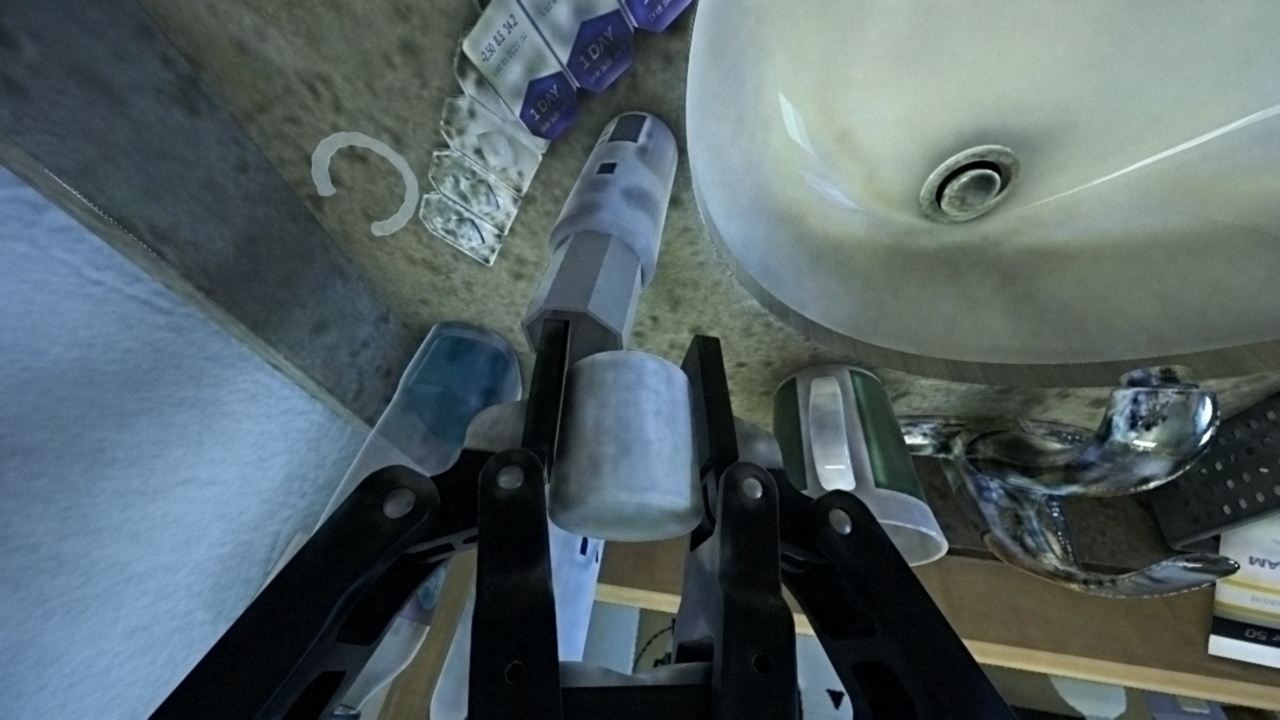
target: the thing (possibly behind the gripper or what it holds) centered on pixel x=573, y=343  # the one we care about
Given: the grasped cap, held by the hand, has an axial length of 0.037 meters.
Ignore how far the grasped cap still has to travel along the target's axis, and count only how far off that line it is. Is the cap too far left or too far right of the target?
right
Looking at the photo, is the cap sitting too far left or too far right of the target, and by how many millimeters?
Too far right, 17.3 mm
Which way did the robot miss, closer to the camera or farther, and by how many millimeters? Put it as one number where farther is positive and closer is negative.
+2.1 mm
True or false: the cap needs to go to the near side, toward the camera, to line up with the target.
True
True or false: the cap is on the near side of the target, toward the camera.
False
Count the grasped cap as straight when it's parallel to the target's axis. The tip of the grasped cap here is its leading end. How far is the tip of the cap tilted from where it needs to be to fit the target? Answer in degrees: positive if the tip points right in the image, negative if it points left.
-9°
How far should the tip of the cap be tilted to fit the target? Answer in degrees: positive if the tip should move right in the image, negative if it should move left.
+9°
